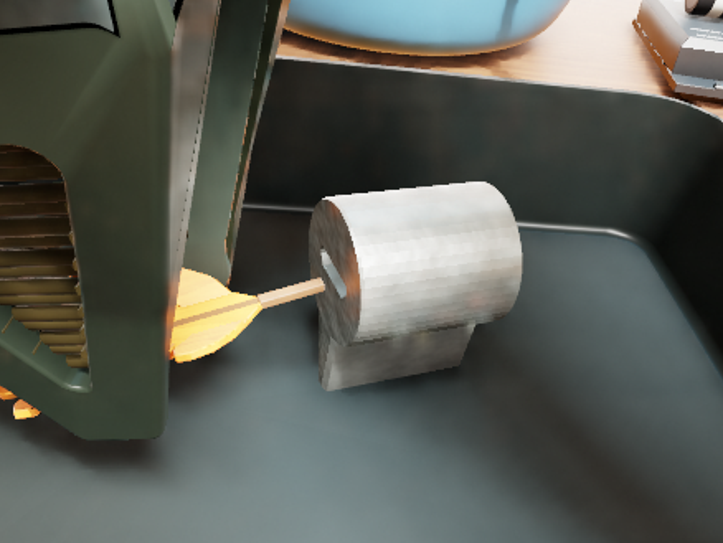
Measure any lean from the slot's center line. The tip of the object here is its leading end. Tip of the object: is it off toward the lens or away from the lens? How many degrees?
Toward the lens, 5°

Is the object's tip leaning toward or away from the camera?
It's leaning toward the camera.

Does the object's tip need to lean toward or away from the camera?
It needs to lean away from the camera.

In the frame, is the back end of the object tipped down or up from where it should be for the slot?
down

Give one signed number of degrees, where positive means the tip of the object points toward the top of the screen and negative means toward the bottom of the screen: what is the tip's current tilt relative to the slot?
7

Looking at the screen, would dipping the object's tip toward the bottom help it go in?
Yes

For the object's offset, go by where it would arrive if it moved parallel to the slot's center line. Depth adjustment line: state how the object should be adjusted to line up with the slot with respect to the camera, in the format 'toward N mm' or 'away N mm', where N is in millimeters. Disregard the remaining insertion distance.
away 1.7 mm

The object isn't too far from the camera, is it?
No, it isn't.

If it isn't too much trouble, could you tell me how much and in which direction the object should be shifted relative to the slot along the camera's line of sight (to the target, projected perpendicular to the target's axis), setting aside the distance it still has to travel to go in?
1.7 mm away from the camera

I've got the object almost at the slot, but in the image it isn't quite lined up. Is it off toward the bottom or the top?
bottom

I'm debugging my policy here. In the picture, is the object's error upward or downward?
Downward
